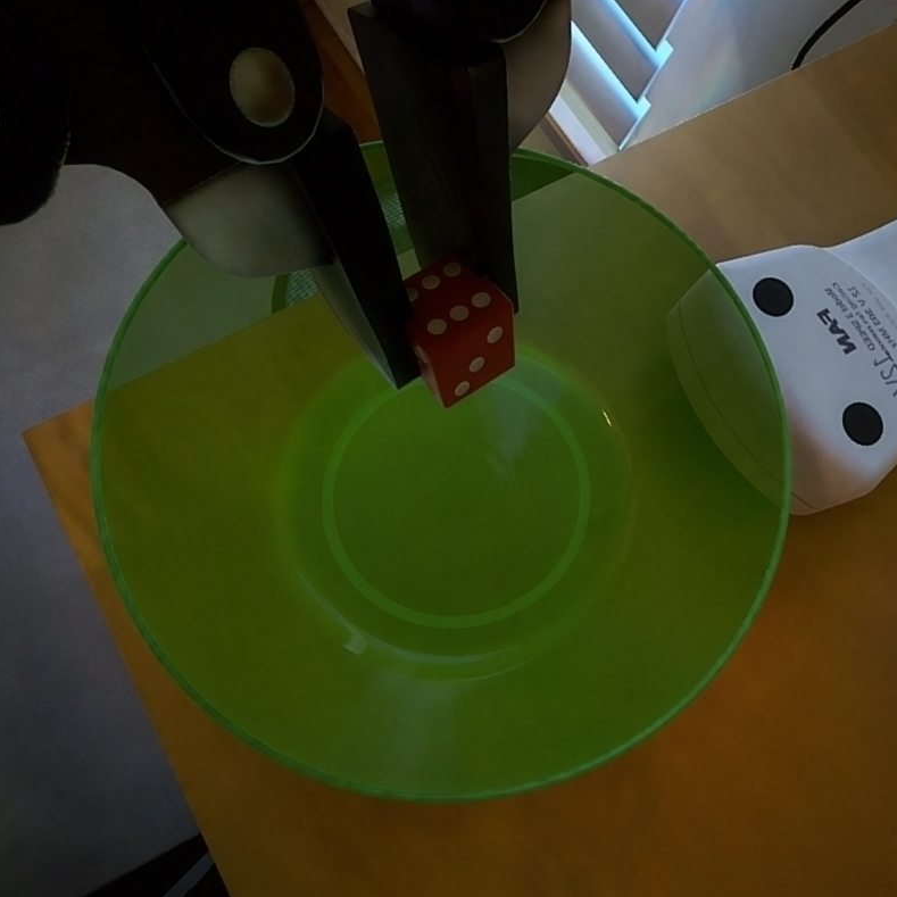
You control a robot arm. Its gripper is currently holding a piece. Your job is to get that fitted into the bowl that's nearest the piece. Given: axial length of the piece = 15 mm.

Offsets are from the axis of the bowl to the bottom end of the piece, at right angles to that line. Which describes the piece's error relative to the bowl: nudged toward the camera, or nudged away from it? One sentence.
It's nudged away from the camera.

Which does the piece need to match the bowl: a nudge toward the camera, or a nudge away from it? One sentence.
It needs a nudge toward the camera.

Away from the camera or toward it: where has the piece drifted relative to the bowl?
Away from it

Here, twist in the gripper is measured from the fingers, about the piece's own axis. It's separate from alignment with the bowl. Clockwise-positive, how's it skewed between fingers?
+2°

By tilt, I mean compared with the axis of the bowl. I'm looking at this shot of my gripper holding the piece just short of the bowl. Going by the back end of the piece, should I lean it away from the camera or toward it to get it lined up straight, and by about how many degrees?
Toward the camera, 11°

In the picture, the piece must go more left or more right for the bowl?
More left

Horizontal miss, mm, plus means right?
0.6 mm

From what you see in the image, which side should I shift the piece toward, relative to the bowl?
The left

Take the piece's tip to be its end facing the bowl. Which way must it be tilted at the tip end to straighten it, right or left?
left

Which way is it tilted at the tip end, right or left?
right
